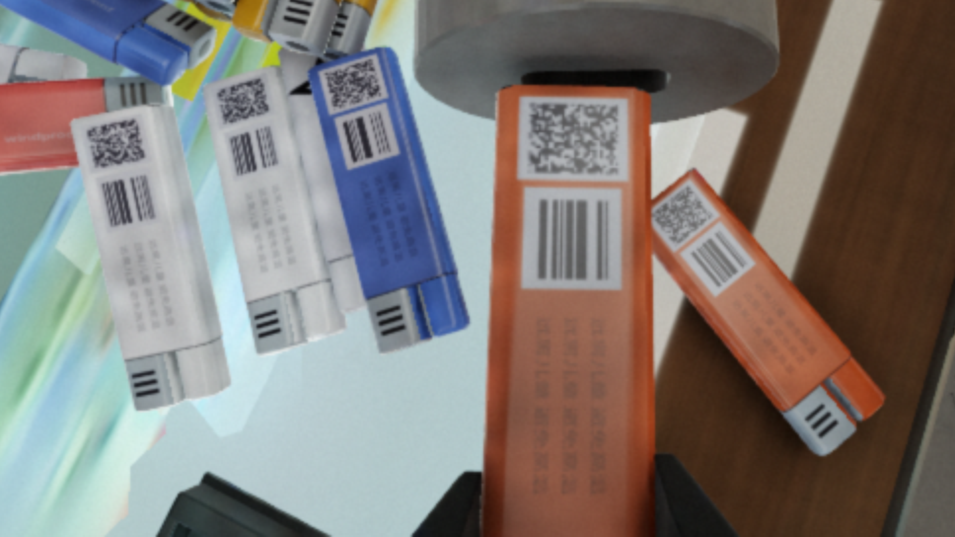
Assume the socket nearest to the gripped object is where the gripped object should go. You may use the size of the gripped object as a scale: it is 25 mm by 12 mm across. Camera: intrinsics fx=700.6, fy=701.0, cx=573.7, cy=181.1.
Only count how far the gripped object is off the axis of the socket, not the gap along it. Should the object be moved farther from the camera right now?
Yes

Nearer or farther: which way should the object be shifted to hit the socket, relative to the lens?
Farther

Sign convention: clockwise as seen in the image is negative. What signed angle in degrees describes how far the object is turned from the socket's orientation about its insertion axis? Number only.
-3

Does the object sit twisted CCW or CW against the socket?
It sits twisted 3° CW.
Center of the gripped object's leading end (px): (573, 97)
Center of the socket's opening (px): (595, 83)
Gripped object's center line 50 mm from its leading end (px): (569, 413)
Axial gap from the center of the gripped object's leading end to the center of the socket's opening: 5.4 mm
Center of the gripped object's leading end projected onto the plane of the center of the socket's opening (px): (572, 66)
